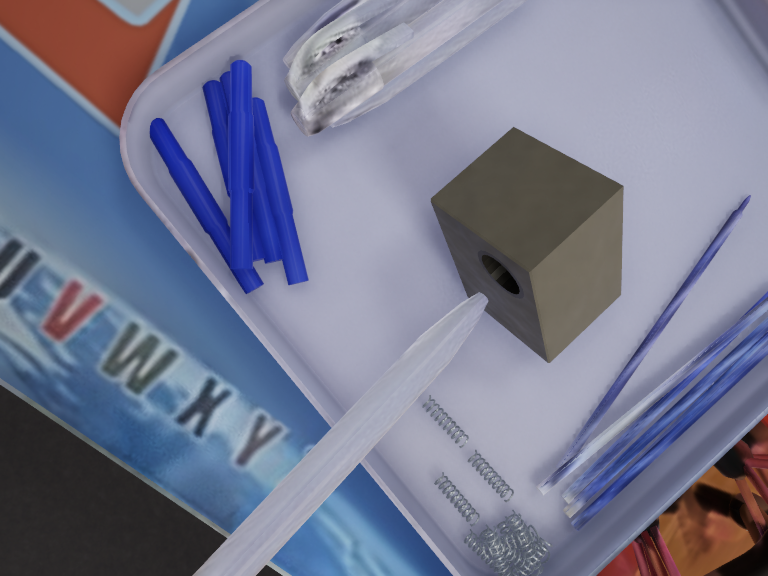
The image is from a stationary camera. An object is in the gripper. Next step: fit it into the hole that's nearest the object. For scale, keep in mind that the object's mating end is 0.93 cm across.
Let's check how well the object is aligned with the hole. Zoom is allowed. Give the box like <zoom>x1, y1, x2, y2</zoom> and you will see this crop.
<zoom>360, 230, 530, 400</zoom>
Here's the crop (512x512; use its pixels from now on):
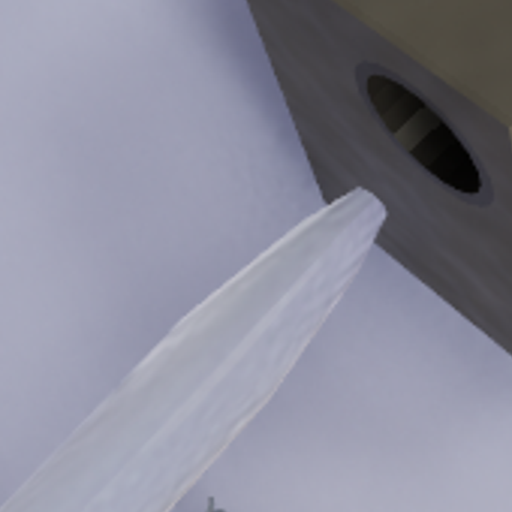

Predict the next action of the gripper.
Swing the object's tail end 4° toward the top of the picture and 5° to the far side, pivoting on its leading end. Move the object 1.2 mm toward the top of the picture and 4.5 mm to the near side. Then push it straight in.

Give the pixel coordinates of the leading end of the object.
[371, 201]

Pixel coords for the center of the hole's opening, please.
[422, 134]

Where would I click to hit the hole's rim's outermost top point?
[368, 77]

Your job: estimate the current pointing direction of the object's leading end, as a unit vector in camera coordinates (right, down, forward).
[0.69, -0.69, 0.23]

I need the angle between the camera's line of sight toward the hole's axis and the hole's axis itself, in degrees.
73

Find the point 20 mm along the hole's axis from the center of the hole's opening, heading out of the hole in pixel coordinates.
[241, 300]

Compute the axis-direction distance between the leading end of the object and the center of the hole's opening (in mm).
5.7

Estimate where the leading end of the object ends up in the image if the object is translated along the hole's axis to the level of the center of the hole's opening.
[421, 156]
